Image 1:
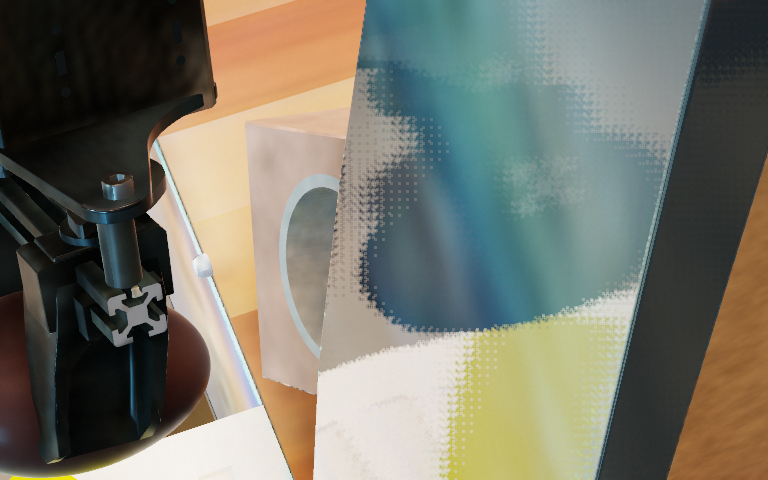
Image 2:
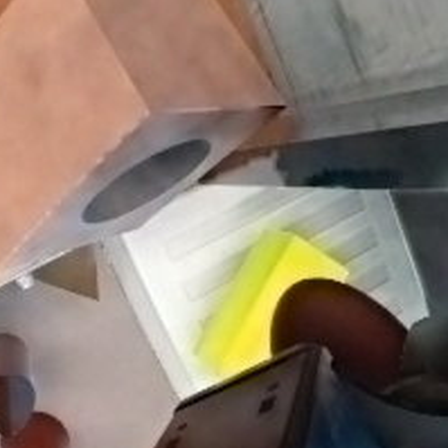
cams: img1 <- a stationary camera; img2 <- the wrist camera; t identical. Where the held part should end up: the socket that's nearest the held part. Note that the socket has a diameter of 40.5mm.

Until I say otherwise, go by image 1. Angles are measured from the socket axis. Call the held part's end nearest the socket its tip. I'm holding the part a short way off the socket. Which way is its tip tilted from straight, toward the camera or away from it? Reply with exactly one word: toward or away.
away
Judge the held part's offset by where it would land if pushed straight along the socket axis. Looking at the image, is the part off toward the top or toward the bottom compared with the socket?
It's off toward the bottom of the image.
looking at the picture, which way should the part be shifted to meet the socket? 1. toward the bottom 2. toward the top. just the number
2
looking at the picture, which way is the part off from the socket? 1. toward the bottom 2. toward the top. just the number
1
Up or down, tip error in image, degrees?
Down 2°
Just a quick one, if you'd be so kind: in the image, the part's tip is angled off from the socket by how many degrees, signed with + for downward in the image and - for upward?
+2°
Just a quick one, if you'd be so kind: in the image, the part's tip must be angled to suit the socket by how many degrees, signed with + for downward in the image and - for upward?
-2°
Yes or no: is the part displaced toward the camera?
Yes
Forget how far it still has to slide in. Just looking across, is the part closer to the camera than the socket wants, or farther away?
closer
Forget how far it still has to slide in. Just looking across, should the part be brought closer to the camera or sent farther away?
farther away
